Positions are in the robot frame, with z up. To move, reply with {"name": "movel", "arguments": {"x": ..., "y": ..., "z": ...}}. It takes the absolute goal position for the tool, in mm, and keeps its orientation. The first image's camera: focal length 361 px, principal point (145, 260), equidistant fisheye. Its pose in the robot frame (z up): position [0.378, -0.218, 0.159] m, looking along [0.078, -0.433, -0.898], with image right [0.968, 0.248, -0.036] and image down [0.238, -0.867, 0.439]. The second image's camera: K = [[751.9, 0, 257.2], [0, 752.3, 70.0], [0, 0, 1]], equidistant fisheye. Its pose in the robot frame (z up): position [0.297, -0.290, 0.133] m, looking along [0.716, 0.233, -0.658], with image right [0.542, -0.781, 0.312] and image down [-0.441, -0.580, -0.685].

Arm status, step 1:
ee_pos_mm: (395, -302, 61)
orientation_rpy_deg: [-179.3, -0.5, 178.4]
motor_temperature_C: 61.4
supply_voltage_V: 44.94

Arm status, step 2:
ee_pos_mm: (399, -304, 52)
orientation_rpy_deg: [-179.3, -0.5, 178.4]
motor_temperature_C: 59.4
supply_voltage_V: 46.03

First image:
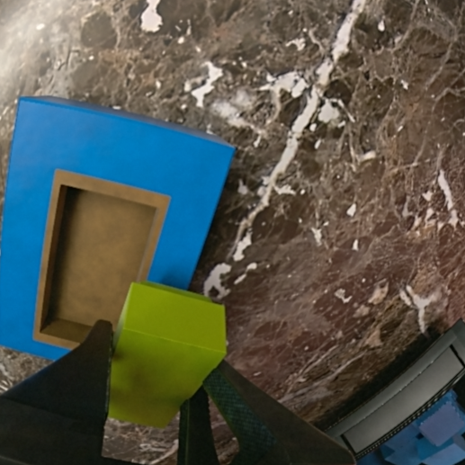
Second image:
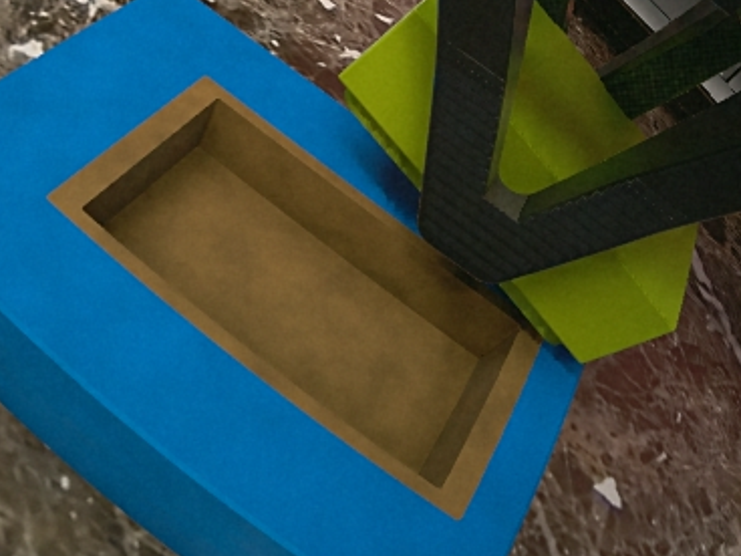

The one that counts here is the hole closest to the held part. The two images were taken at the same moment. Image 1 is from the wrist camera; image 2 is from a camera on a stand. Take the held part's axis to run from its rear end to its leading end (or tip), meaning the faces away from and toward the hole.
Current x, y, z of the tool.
(399, -304, 52)

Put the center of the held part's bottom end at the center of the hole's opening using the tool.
{"name": "movel", "arguments": {"x": 370, "y": -291, "z": 42}}

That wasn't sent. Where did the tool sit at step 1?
(395, -302, 61)
